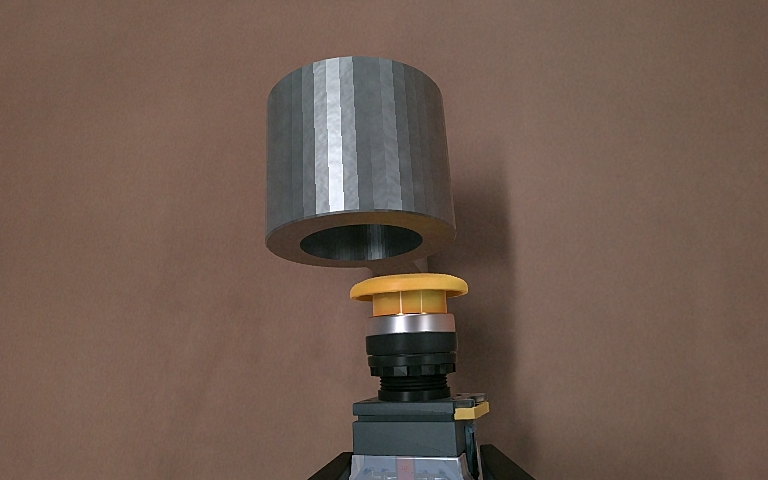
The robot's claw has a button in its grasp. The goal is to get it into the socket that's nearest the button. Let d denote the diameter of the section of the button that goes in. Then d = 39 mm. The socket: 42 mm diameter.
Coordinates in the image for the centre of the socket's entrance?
(361, 244)
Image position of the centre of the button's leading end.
(408, 277)
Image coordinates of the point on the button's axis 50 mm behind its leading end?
(416, 434)
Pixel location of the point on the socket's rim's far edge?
(364, 260)
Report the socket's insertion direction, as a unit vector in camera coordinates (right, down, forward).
[-0.06, -0.95, 0.30]
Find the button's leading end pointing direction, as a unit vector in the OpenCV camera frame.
[-0.05, -0.98, 0.21]
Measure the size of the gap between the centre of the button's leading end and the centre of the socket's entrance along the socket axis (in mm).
12.7 mm
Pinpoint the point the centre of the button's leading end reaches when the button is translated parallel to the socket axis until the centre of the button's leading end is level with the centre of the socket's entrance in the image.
(405, 241)
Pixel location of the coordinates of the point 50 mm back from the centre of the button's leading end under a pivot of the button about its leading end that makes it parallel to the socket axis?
(419, 436)
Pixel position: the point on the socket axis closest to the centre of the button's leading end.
(363, 280)
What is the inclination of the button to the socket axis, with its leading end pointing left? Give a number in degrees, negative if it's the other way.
-1
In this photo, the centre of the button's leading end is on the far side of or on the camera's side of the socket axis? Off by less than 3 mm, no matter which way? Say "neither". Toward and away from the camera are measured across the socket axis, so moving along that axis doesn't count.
neither
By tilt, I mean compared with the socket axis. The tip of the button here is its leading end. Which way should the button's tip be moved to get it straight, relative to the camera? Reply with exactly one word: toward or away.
away
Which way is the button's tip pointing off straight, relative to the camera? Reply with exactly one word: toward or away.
toward
